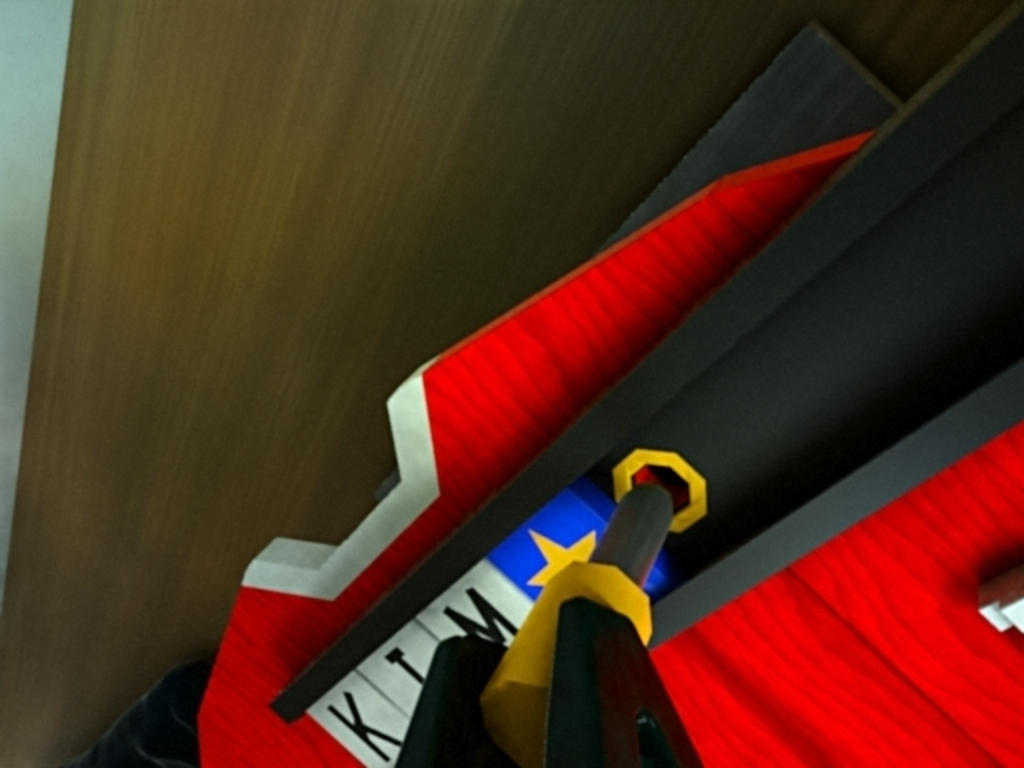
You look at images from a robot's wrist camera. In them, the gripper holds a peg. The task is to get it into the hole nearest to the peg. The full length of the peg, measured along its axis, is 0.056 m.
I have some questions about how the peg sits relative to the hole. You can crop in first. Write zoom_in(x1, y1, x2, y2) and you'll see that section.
zoom_in(550, 350, 800, 600)
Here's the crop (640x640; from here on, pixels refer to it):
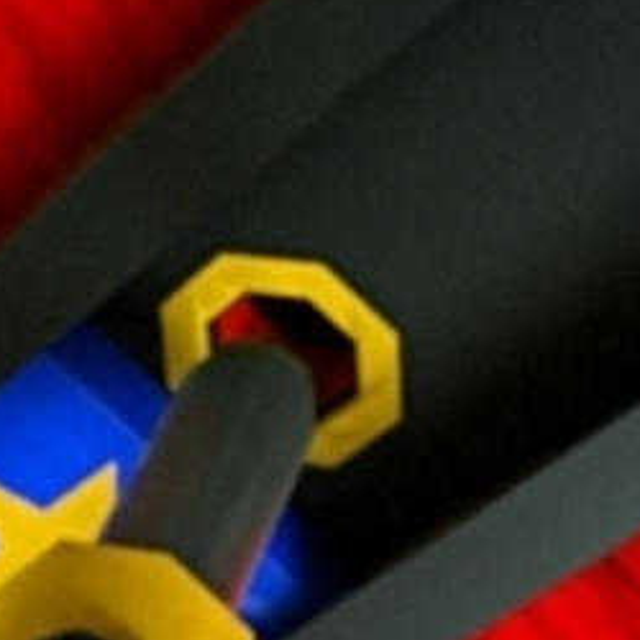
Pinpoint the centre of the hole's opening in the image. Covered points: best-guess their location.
(279, 361)
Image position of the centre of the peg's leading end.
(262, 379)
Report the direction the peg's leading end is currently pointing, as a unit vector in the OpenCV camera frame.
[0.39, -0.44, 0.81]
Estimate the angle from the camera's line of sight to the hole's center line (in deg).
38°
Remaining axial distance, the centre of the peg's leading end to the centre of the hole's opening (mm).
11 mm
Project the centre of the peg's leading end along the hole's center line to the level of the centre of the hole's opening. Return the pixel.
(304, 296)
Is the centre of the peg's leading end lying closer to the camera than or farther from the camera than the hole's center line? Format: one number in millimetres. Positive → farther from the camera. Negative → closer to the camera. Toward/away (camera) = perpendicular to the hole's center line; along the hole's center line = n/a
-7
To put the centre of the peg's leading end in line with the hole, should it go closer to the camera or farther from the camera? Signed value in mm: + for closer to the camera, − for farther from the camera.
-7
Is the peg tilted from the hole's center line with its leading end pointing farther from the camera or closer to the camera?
Farther
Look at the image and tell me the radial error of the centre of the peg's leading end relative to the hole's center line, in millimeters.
7 mm
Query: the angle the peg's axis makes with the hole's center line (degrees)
2°
